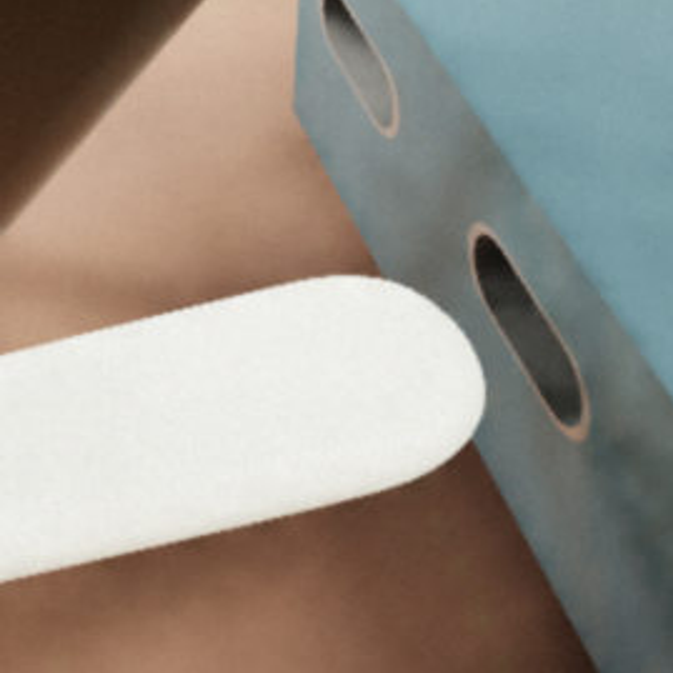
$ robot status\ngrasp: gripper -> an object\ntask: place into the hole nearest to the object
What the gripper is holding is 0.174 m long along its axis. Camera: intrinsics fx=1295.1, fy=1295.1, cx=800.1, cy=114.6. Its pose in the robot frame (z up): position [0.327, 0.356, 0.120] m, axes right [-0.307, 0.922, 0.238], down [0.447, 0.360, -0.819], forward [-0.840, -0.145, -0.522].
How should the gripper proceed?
Swing the object's tail end 6 degrees farther from the camera, pivoting on its leading end. Shift the object 0.6 mm up in the image and 4.8 mm farther from the camera. Then slide it straight in.

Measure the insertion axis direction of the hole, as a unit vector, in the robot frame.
[-0.80, 0.60, 0.00]

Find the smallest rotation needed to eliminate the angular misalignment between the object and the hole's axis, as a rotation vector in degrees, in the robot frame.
[3, 4, -3]

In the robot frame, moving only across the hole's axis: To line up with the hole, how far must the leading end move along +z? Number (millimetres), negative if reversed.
-3.2

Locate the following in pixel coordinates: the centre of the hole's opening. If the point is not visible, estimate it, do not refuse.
[524, 326]

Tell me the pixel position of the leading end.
[467, 347]

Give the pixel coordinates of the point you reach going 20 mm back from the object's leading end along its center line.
[253, 400]

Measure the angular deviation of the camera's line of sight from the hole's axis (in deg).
68

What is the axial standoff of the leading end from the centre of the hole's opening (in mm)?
8.0

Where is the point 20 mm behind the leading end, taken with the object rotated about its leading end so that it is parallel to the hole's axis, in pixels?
[248, 405]

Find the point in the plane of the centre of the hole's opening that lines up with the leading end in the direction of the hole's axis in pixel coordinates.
[544, 327]
